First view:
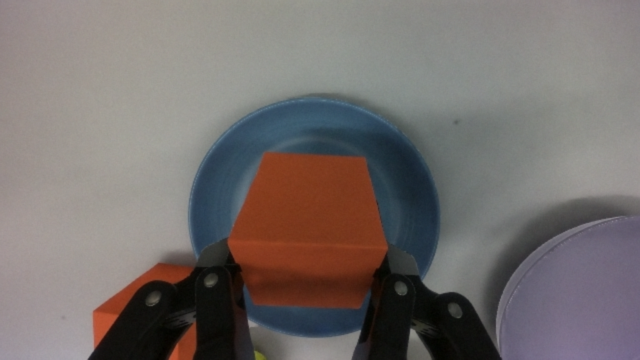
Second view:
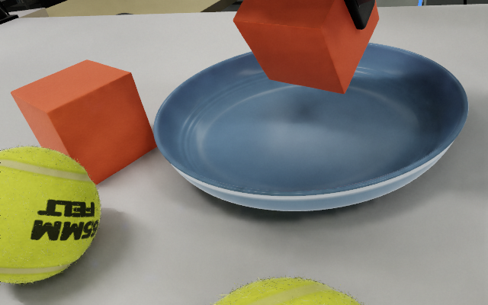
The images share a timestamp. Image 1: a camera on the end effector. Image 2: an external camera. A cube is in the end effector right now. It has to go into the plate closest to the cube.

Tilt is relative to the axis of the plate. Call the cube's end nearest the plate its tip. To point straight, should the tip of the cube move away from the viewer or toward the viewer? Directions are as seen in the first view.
away

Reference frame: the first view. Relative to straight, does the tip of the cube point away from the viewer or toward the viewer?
toward

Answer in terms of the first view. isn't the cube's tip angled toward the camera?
yes

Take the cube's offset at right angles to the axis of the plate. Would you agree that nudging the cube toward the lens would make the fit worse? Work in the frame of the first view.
Yes

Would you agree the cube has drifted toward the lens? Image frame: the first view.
Yes
